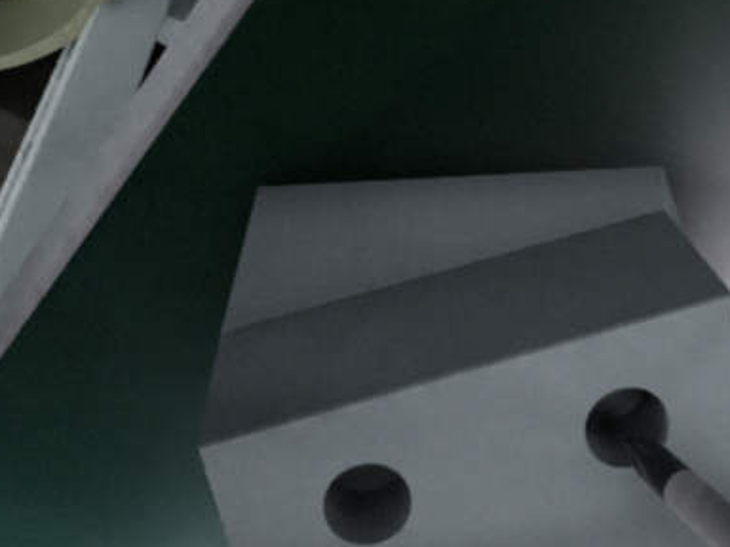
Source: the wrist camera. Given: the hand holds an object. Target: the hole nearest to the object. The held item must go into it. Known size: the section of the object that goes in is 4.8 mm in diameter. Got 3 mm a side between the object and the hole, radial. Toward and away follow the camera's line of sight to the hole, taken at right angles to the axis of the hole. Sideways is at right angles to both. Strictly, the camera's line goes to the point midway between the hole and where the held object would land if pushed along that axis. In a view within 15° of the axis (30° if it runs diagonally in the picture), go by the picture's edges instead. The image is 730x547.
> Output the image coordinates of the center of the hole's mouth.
x=627, y=428
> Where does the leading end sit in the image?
x=629, y=441
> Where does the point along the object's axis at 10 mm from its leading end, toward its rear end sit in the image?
x=667, y=475
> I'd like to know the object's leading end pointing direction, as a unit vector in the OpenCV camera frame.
[-0.37, -0.13, 0.92]
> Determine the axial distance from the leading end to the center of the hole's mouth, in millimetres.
2 mm
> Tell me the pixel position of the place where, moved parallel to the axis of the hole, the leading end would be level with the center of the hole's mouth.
x=625, y=432
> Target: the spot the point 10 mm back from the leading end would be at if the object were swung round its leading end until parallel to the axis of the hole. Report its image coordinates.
x=648, y=481
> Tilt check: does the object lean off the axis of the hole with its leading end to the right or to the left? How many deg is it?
left, 13°
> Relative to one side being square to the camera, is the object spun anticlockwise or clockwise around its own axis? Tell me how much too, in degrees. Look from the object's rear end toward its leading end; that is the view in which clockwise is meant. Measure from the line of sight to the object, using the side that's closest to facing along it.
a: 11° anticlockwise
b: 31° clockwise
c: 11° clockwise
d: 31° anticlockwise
b
